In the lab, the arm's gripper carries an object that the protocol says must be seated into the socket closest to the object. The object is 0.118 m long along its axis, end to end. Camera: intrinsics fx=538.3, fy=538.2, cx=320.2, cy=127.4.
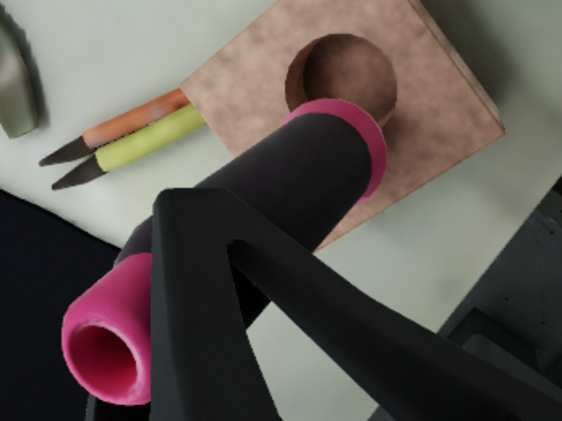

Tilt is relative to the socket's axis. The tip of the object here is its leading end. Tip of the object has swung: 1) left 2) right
2
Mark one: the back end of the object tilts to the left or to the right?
left
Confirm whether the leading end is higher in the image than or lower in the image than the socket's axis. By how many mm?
Lower, 20.1 mm
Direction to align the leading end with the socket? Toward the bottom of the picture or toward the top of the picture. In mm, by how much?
Up, 20.1 mm
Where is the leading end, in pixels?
(331, 152)
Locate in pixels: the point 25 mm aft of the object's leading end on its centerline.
(306, 175)
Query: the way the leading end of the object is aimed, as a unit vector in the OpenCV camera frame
[0.33, -0.24, 0.91]
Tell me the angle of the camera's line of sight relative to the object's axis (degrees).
25°
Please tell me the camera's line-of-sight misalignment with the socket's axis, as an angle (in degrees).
15°
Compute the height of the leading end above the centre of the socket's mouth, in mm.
11.0 mm
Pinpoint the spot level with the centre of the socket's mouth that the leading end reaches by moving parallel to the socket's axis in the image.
(337, 144)
